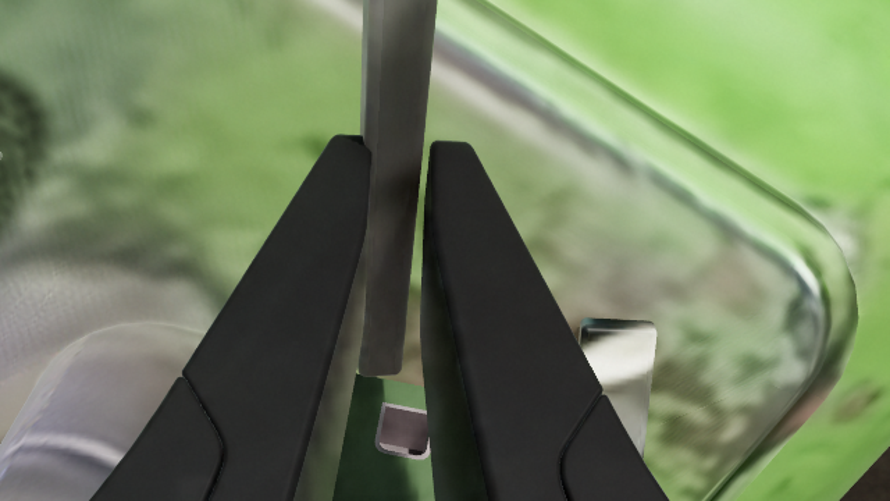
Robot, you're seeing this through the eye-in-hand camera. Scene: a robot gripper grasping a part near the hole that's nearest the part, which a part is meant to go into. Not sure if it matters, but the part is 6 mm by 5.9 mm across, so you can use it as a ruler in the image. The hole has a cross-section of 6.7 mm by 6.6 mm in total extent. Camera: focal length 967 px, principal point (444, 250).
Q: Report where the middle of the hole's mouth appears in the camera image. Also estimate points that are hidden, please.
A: (405, 431)
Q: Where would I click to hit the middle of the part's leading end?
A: (378, 360)
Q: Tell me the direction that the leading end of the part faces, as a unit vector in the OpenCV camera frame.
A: [-0.09, 0.62, 0.78]
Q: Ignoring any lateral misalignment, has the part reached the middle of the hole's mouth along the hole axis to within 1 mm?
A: No
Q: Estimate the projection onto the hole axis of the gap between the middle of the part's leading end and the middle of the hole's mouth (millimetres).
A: 8
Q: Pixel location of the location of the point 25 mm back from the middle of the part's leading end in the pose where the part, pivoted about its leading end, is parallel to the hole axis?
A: (397, 247)
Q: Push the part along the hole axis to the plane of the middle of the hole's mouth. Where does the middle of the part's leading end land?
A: (373, 391)
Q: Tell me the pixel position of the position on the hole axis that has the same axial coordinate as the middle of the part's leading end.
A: (412, 401)
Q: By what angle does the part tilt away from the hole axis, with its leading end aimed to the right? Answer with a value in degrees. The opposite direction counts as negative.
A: 3
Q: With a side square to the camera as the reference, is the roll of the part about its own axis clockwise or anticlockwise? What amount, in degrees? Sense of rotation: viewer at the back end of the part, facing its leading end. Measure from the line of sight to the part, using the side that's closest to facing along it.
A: 8° anticlockwise
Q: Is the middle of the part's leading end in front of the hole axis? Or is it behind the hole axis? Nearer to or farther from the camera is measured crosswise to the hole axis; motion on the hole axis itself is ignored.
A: Behind
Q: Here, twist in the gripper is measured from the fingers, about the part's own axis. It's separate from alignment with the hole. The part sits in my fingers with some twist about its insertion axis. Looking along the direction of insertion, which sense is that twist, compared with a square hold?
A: Counterclockwise
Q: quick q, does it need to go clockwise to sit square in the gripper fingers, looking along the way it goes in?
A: yes
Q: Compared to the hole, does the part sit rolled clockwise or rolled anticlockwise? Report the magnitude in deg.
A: 15° anticlockwise
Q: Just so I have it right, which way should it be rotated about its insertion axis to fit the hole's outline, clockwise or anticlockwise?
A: Clockwise
